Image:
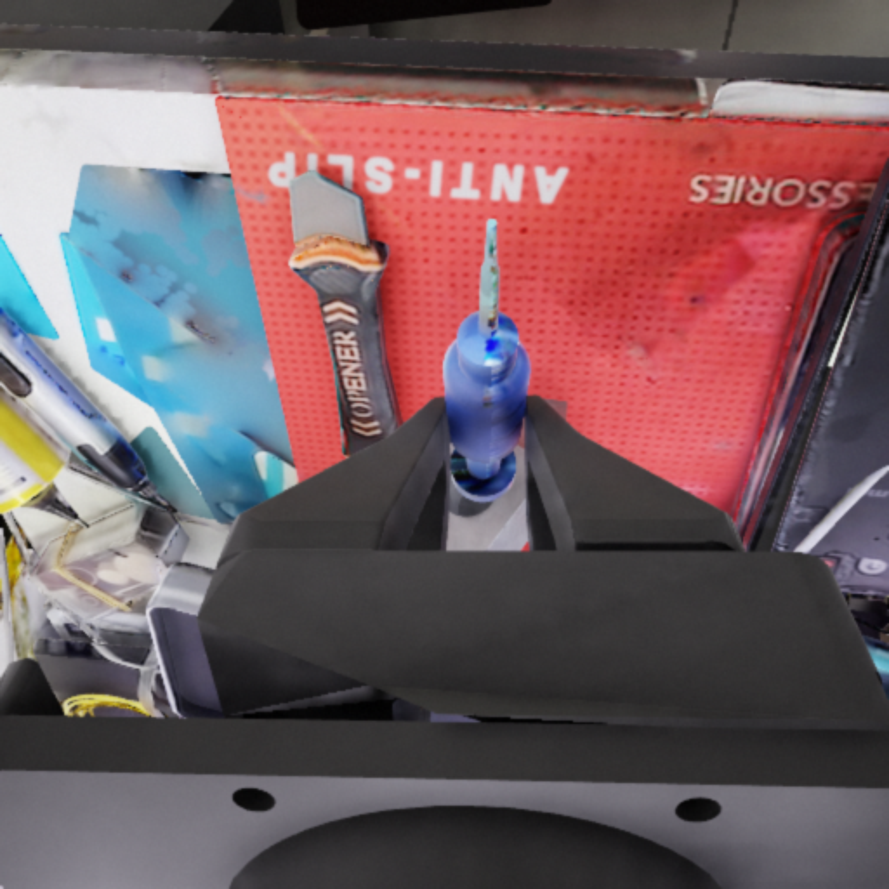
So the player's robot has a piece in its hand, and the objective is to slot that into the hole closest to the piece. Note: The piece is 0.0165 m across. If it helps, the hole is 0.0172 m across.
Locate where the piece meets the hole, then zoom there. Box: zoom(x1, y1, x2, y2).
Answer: zoom(350, 350, 620, 620)
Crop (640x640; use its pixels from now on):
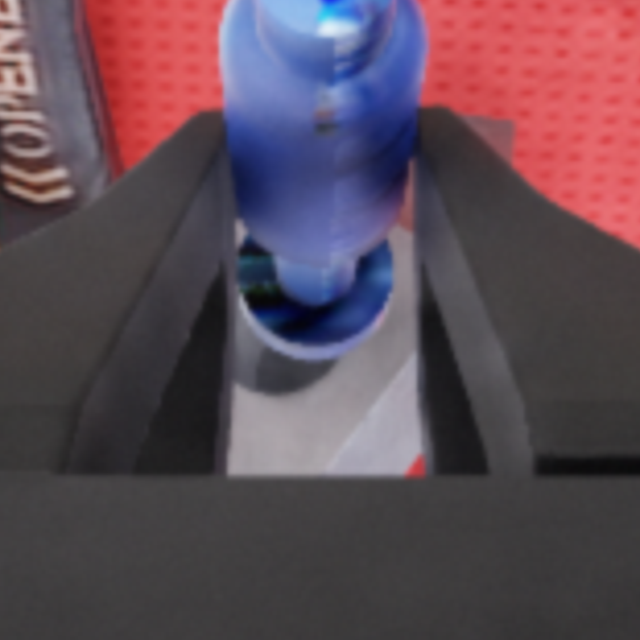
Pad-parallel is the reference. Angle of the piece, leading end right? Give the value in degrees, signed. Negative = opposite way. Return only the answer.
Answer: -2
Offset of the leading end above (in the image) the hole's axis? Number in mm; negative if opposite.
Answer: -2.3
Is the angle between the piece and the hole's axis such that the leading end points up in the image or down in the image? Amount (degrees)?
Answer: up, 3°
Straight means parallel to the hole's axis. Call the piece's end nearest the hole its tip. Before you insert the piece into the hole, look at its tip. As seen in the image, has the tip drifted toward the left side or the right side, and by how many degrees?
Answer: The left side, 13 degrees
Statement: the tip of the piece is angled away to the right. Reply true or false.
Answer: false
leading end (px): [314, 289]
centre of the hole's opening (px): [279, 324]
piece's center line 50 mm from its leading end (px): [320, 131]
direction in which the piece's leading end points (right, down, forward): [0.04, 0.30, 0.95]
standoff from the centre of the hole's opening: 18.5 mm
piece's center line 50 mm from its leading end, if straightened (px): [190, 109]
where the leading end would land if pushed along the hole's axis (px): [348, 337]
